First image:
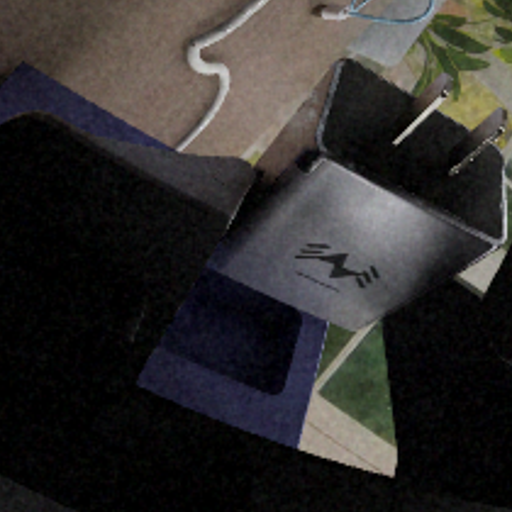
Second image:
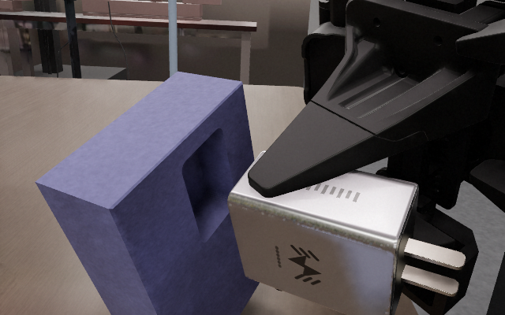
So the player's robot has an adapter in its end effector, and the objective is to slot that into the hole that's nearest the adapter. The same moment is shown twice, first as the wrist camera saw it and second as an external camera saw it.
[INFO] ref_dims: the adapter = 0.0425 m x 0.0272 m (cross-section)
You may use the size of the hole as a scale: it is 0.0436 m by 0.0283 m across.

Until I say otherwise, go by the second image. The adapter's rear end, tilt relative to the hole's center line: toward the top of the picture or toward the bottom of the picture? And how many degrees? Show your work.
Leading end at (254, 215)
50 mm back along its center line: (397, 257)
If it were straight, that would be at (397, 259)
The difference has a component of 2.2 px toward the top of the picture
At about 3.31 px/mm, that's 2.2 / 3.31 = 0.7 mm
Its rear end leans asin(0.7 / 50) = 1° that way, so its leading end points toward the bottom of the picture
Answer: 1° up
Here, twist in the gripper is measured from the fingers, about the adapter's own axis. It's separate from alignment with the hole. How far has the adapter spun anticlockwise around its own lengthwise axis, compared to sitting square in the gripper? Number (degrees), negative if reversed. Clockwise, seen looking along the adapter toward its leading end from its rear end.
1
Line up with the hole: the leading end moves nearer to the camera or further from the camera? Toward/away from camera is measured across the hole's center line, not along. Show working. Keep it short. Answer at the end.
The second image: leading end at (254, 215), hole at (212, 186)
The first image: leading end at (298, 258), hole at (223, 324)
Let g be the gap along the axis, d the offset away from the second image's camera, and s the offset downward in the second image
s ≈ 5.7 mm
In the second image it looks 17.2 mm out along the axis: 0.86 g + 0.51 d - 0.01 s = 17.2
In the first image it looks 24.8 mm out along the axis: 0.44 g - 0.82 d + 0.35 s = 24.8
Solving: g = 27.7 mm, d = -12.9 mm
Answer: further
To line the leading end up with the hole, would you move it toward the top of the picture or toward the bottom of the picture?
up
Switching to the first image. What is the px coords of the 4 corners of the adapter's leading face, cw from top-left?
(238, 180), (376, 249), (361, 337), (204, 267)
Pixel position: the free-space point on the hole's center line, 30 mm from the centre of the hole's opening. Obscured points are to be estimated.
(266, 287)
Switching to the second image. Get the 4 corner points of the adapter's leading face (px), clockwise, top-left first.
(264, 145), (277, 228), (244, 280), (223, 197)
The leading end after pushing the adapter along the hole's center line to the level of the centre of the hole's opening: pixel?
(191, 195)
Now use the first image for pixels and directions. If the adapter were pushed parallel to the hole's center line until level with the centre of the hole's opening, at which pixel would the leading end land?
(256, 295)
